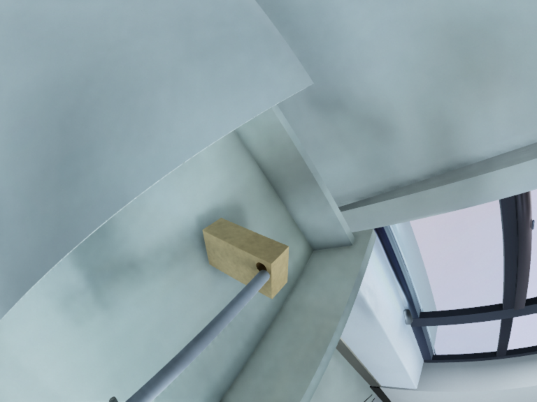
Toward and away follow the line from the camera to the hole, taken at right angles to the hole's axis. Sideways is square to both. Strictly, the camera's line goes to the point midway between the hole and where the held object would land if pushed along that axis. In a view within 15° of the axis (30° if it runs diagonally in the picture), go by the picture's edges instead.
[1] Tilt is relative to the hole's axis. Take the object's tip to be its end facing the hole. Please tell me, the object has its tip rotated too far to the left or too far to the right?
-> Too far to the left.

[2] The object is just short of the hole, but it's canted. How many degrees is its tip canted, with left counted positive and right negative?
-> +2°

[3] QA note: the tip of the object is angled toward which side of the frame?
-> Left

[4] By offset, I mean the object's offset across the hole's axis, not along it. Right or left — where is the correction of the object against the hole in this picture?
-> Left

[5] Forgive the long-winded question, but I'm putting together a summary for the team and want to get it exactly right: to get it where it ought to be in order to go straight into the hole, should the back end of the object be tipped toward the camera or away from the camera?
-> Away

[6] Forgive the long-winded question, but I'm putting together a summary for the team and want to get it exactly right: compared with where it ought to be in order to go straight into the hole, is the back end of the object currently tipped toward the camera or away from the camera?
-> Toward

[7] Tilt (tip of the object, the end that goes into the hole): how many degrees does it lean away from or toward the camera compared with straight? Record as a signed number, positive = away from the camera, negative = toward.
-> 5°
